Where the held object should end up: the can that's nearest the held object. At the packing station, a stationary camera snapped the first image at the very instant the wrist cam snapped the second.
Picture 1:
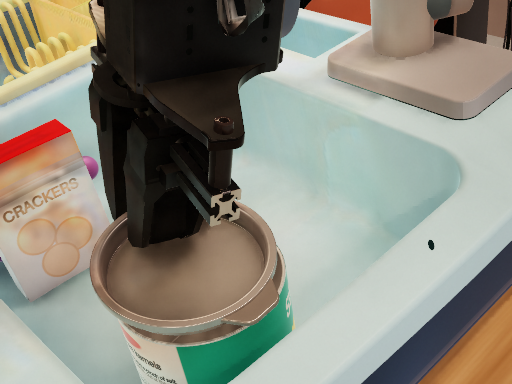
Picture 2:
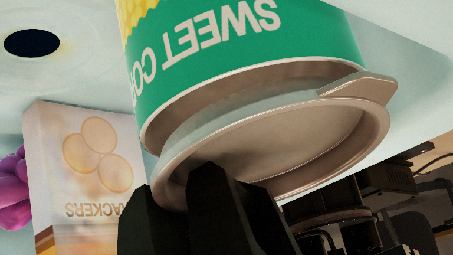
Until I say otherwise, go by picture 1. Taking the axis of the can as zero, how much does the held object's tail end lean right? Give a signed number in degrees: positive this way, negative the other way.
5

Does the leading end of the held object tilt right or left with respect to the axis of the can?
left

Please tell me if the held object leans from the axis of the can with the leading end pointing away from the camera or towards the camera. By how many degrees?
away, 4°

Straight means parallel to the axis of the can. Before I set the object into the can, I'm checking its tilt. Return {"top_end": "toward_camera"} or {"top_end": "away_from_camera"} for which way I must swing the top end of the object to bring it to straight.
{"top_end": "away_from_camera"}
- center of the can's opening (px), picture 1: x=198, y=277
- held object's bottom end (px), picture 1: x=186, y=271
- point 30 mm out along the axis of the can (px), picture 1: x=180, y=209
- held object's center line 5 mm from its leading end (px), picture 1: x=184, y=261
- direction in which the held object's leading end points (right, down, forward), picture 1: [0.05, 0.76, 0.64]
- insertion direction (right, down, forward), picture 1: [0.14, 0.79, 0.60]
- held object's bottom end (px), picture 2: x=262, y=137
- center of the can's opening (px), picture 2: x=256, y=120
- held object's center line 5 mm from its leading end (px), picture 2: x=268, y=154
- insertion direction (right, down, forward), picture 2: [-0.23, -0.91, 0.36]
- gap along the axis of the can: 3.7 mm
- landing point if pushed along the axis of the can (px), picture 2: x=258, y=124
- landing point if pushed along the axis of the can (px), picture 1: x=188, y=279

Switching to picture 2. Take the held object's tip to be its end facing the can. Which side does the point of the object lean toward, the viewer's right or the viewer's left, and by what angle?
The viewer's left, 3°

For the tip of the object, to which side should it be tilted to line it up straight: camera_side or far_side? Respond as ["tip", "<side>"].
["tip", "camera_side"]

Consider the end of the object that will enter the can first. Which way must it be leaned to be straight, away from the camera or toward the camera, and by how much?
Toward the camera, 5°
